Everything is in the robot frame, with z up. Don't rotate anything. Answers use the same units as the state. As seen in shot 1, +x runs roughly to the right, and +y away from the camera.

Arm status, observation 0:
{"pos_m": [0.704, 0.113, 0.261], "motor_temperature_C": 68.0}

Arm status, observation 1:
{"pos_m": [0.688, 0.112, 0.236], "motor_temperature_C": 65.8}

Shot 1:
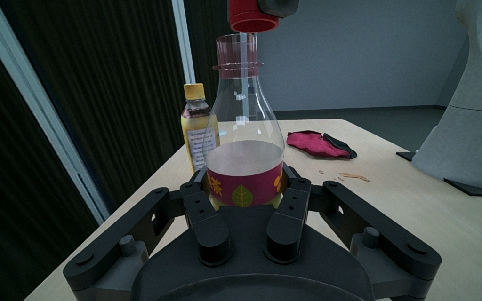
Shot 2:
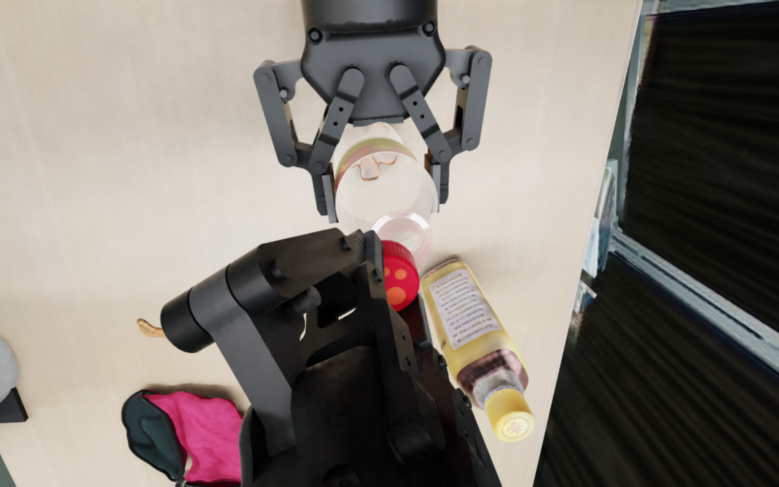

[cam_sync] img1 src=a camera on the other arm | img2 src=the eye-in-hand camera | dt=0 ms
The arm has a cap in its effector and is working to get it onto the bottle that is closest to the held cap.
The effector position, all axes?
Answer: [0.688, 0.112, 0.236]

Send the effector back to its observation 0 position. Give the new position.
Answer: [0.704, 0.113, 0.261]
